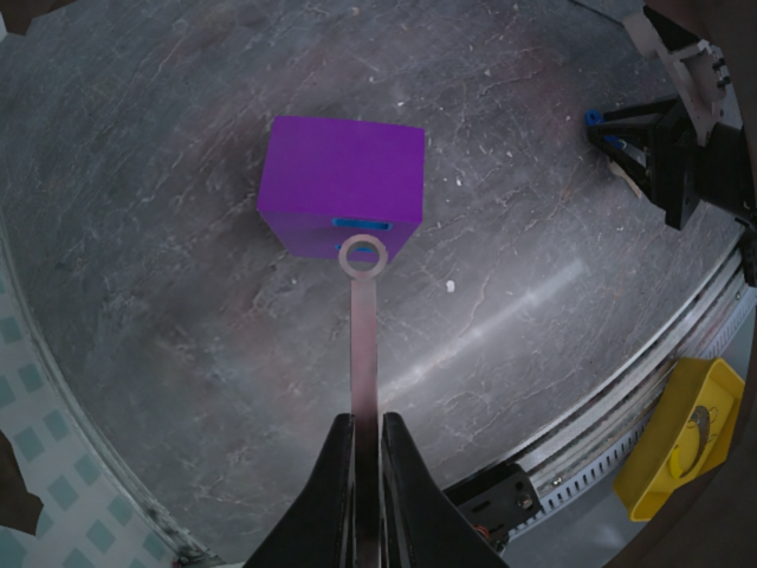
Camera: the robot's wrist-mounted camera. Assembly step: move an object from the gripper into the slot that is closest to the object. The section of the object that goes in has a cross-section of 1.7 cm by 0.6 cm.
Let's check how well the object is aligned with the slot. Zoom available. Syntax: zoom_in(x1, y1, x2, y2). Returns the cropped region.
zoom_in(240, 190, 490, 440)
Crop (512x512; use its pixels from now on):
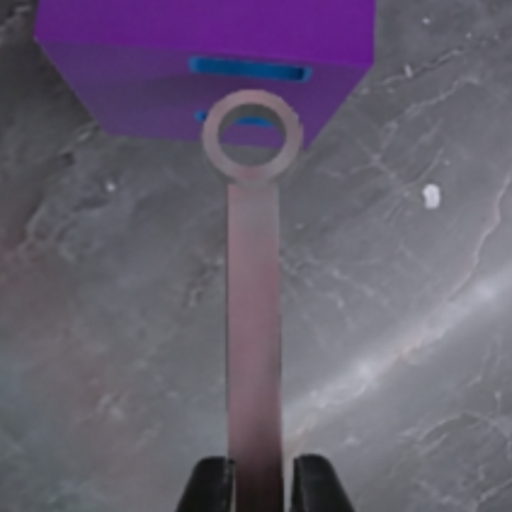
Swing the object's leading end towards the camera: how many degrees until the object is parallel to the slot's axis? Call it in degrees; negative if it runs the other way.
+11
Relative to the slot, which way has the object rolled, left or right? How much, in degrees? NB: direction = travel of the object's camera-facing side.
Left, 4°
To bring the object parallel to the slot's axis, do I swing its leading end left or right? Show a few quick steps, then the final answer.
Leading end at [251, 94]
50 mm back along its center line: [255, 397]
If it were straight, that would be at [229, 391]
The difference has a component of 25.3 px right
At about 6.31 px/mm, that's 25.3 / 6.31 = 4.0 mm
Its back end leans asin(4.0 / 50) = 5° that way, so its leading end points left
Answer: Right
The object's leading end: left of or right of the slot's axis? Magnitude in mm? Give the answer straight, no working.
Right, 0.6 mm
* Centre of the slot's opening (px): [250, 69]
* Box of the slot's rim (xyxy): [195, 57, 307, 81]
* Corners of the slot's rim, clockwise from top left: [195, 57], [307, 68], [301, 81], [196, 71]
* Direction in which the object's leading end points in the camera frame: [-0.02, -0.95, 0.30]
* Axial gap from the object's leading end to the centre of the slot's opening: 5.4 mm
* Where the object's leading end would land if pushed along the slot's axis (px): [253, 64]
